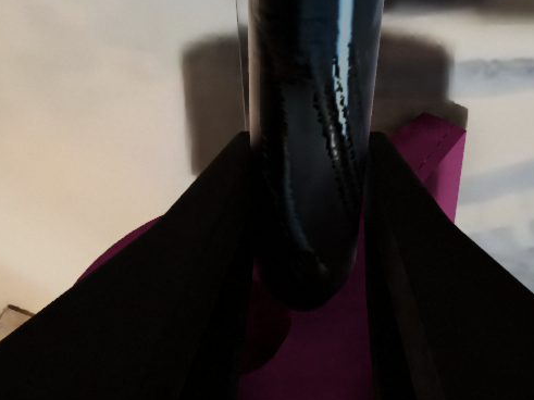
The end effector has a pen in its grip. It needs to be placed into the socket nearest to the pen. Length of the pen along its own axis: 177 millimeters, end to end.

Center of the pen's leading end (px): (302, 275)
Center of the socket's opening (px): (237, 323)
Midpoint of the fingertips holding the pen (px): (312, 159)
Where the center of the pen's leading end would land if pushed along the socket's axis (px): (302, 322)
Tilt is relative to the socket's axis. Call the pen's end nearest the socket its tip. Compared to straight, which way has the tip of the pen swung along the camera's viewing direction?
Away from the camera
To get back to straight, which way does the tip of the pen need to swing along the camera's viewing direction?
Toward the camera
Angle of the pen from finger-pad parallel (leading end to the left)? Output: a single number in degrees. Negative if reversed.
1
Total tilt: 2 degrees
